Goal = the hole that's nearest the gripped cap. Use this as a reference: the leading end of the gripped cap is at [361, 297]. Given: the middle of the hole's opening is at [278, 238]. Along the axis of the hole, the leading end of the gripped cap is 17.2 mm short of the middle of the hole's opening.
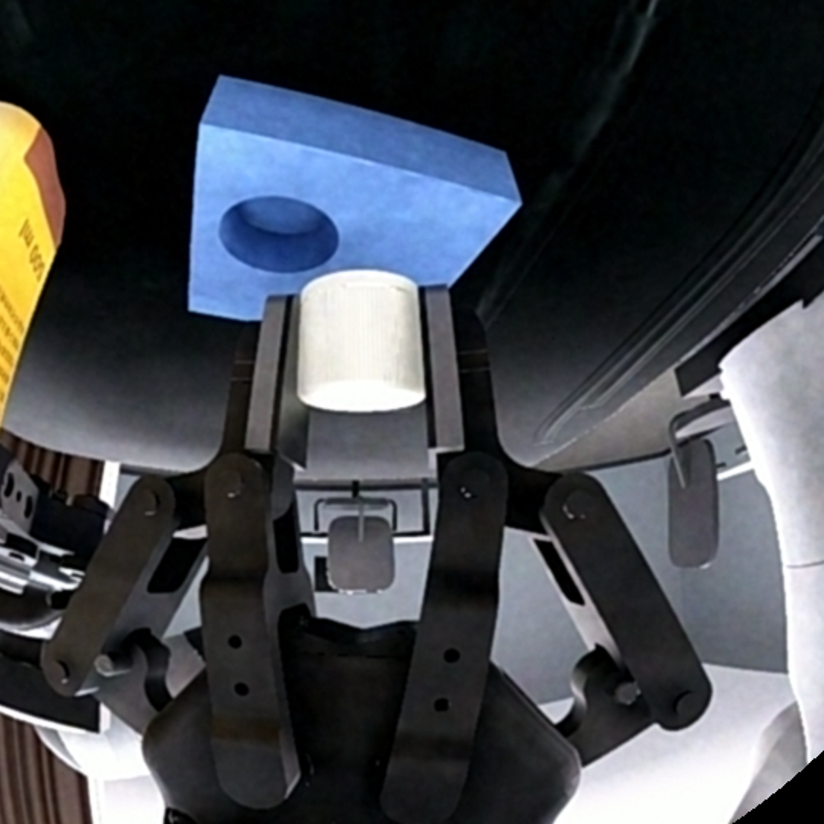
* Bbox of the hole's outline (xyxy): [218, 195, 339, 273]
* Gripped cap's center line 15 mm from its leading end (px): [362, 356]
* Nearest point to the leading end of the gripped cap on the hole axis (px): [271, 293]
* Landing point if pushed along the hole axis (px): [361, 241]
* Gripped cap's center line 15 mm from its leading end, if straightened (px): [362, 353]

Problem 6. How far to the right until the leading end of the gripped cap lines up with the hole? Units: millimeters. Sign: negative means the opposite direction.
-21.9

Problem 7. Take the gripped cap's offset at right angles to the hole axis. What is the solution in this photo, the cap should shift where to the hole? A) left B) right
A

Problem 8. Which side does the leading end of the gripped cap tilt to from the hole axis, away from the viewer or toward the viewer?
Toward
